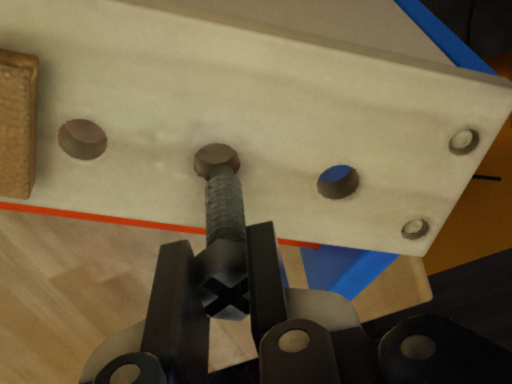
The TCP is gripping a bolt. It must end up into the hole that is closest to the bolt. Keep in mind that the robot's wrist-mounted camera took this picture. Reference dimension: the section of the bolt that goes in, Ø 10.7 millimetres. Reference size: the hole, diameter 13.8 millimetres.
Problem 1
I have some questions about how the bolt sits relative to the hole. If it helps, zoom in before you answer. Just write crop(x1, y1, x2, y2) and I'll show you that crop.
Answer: crop(160, 120, 310, 270)
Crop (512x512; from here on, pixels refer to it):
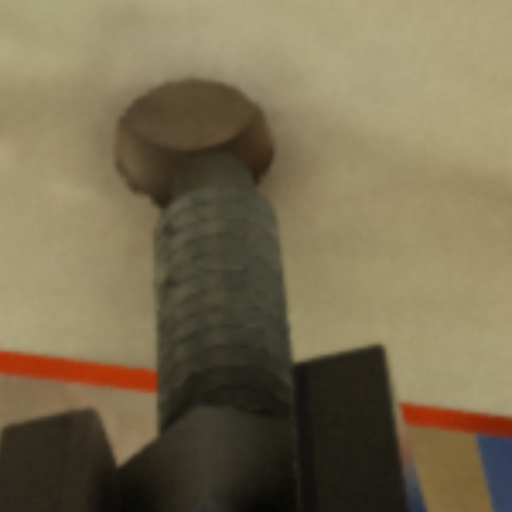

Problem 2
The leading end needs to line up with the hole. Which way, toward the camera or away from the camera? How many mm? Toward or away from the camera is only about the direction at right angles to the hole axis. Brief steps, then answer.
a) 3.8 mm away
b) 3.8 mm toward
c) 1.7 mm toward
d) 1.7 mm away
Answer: Leading end at (213, 182), hole at (193, 147)
Gap along the axis ≈ 0.4 mm
Pushed straight in, it lands at (213, 180)
Its miss has a component of 34.0 px away from the camera
Scale that way ≈ 9.04 px/mm
Offset = 34.0 / 9.04 = 3.8 mm
So: b

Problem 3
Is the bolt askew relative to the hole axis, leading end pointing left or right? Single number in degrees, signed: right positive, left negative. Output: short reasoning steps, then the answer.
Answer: Leading end at (213, 182)
30 mm back along its center line: (227, 399)
If it were straight, that would be at (231, 401)
The difference has a component of 3.9 px left
At about 12.75 px/mm, that's 3.9 / 12.75 = 0.3 mm
Its rear end leans asin(0.3 / 30) = 1° that way, so its leading end points right
So: 1

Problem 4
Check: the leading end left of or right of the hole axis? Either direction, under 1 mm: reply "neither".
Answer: Right
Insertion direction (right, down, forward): [-0.10, -0.60, 0.79]
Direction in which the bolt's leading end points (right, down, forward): [-0.09, -0.59, 0.80]
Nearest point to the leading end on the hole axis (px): (194, 150)
